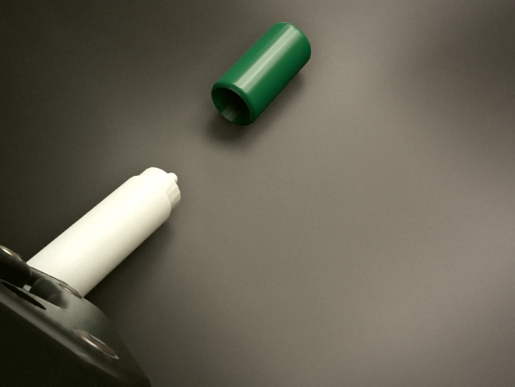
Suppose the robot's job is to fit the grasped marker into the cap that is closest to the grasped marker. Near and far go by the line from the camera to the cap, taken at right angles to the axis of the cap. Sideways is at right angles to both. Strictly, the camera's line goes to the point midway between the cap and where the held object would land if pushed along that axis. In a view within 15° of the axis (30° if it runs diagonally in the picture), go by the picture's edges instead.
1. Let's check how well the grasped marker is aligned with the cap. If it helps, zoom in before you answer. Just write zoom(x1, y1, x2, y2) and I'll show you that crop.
zoom(0, 20, 310, 330)
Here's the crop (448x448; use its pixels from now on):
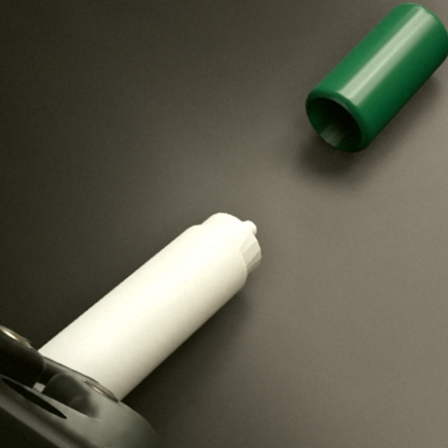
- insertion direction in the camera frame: [0.55, -0.67, 0.50]
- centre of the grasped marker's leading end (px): (252, 225)
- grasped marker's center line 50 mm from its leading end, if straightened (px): (96, 393)
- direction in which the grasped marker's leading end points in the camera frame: [0.53, -0.54, 0.65]
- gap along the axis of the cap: 35.3 mm
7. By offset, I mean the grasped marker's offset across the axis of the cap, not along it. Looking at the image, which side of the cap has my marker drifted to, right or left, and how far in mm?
Right, 2.2 mm
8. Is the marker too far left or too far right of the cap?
right
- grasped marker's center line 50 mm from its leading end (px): (91, 365)
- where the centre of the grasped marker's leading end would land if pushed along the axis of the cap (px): (342, 128)
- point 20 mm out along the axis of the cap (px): (284, 176)
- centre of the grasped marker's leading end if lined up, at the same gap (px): (244, 220)
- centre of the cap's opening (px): (334, 124)
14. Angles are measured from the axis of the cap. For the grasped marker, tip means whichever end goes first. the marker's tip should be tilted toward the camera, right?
yes
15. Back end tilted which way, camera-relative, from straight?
Toward the camera.
